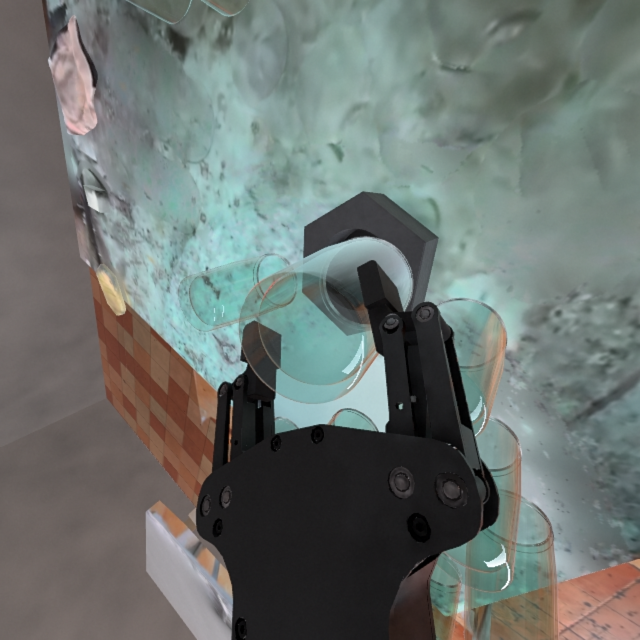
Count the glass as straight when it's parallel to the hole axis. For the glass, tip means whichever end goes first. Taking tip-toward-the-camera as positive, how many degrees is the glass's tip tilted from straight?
-11 degrees
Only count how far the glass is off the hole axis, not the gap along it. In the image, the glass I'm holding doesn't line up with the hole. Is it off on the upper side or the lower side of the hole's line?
lower
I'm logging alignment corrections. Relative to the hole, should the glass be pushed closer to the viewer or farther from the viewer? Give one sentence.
It should be pushed farther from the viewer.
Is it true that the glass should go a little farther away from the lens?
Yes
